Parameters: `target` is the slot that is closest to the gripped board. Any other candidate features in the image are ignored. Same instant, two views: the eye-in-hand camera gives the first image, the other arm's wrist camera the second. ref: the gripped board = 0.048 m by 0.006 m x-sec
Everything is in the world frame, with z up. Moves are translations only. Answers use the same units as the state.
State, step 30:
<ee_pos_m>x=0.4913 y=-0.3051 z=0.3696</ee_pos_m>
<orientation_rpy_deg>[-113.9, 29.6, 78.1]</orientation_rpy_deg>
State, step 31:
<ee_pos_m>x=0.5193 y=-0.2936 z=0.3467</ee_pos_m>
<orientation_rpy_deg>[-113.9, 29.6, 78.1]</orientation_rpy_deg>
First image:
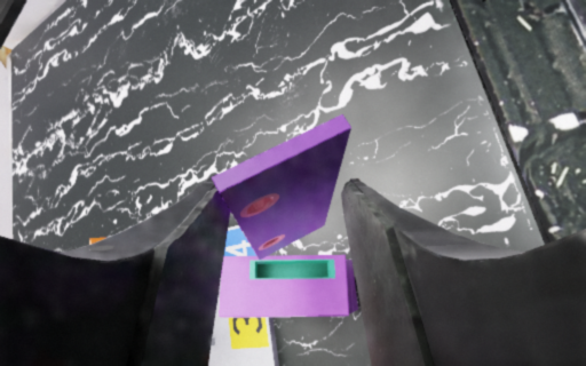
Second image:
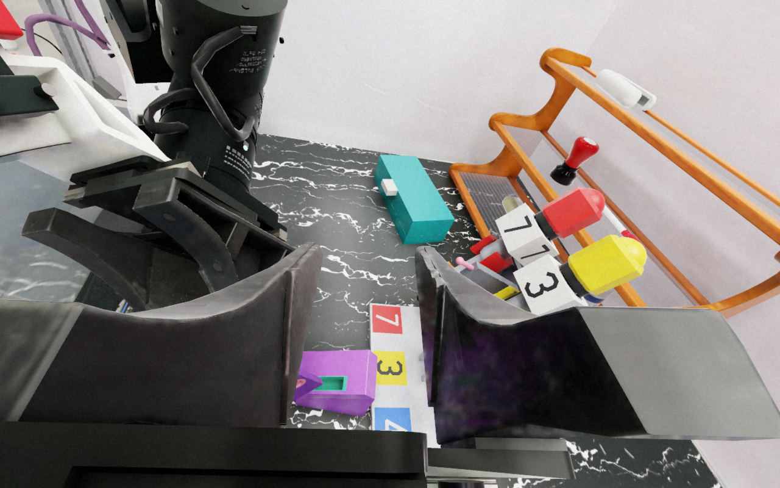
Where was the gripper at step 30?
x=0.4913 y=-0.3051 z=0.3696
